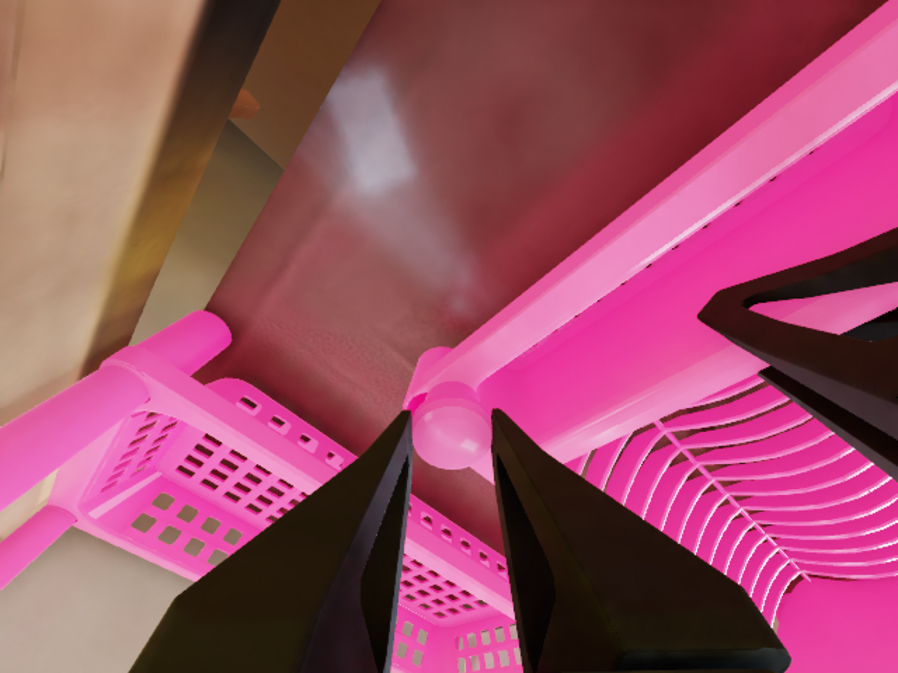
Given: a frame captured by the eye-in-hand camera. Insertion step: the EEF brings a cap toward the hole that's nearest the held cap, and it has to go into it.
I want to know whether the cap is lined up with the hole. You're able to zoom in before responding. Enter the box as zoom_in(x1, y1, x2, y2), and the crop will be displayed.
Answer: zoom_in(350, 330, 520, 500)
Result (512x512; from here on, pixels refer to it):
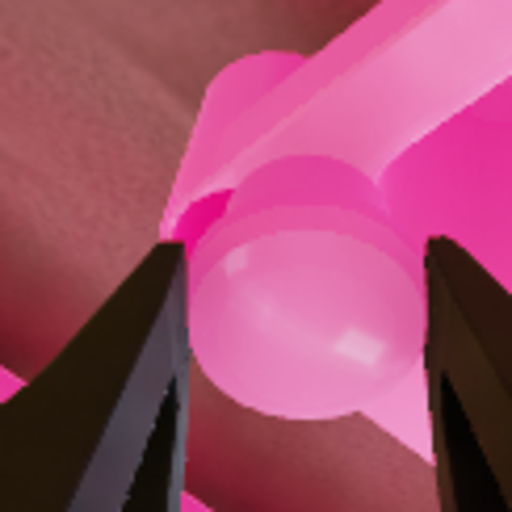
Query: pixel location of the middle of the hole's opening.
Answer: (253, 251)
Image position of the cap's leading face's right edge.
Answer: (388, 238)
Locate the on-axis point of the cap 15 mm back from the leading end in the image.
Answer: (306, 300)
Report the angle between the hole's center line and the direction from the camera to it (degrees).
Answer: 45.6
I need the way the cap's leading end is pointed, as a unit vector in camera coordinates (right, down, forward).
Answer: [0.01, -0.39, 0.92]
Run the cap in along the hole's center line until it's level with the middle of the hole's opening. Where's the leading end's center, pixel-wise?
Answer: (311, 198)
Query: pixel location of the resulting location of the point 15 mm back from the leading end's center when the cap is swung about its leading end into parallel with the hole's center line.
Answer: (292, 313)
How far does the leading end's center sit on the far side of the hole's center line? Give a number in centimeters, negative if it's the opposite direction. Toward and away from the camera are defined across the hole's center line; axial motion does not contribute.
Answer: -1.22
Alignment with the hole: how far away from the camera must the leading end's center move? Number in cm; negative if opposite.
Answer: 1.22
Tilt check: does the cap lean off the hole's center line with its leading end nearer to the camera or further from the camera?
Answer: further
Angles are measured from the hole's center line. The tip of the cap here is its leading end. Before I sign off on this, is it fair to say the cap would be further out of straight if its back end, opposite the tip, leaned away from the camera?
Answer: No
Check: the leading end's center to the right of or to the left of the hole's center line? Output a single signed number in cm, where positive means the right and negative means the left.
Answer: 0.65
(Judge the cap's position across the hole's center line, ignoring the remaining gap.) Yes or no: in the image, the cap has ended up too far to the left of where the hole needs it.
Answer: No
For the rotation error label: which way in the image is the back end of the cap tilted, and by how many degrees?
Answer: Right, 5.3°
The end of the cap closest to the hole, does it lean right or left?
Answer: It leans left.
